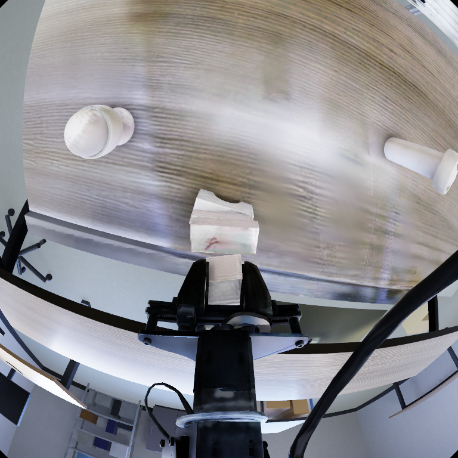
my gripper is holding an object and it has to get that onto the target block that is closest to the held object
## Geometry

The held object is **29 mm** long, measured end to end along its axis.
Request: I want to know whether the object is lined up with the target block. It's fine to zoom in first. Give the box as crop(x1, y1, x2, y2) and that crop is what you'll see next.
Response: crop(140, 180, 270, 310)
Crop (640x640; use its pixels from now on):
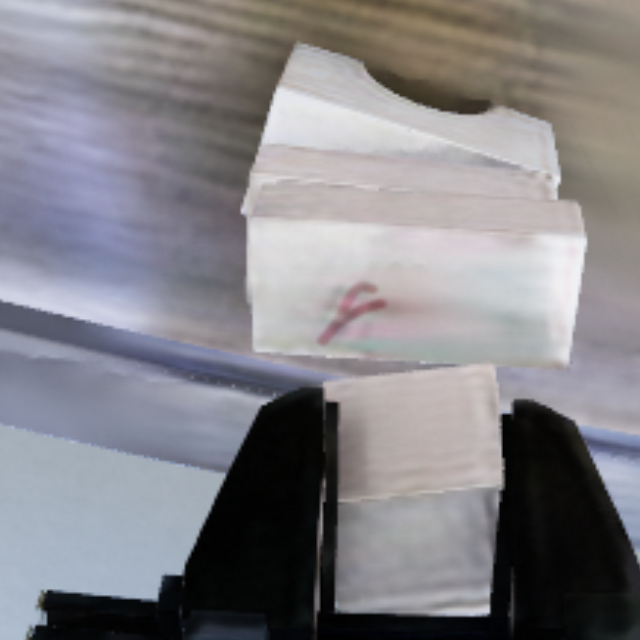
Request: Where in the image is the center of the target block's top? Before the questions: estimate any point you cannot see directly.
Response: (413, 298)
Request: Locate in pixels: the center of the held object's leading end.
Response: (419, 435)
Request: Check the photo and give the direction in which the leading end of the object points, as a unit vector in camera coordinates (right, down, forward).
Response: [-0.01, -0.51, 0.86]
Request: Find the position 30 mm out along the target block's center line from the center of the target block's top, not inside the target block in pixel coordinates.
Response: (406, 400)
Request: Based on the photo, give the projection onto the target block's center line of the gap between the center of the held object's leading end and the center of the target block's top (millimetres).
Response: 22.6
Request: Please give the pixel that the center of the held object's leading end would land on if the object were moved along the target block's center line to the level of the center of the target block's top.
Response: (423, 358)
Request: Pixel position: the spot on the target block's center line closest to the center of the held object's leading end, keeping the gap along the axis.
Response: (408, 372)
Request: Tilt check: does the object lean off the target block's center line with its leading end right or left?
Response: left
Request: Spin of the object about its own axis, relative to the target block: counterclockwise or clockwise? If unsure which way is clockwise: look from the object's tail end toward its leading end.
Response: counterclockwise
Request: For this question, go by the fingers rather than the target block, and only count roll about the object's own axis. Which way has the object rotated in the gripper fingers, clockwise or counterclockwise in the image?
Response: Counterclockwise
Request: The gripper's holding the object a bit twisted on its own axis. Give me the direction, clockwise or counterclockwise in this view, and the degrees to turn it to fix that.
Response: Clockwise, 11°
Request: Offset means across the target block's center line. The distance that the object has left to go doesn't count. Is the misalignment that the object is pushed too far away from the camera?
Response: Yes
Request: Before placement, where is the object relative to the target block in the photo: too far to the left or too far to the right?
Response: It's too far to the right.
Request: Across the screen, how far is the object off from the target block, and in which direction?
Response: 2.4 mm to the right
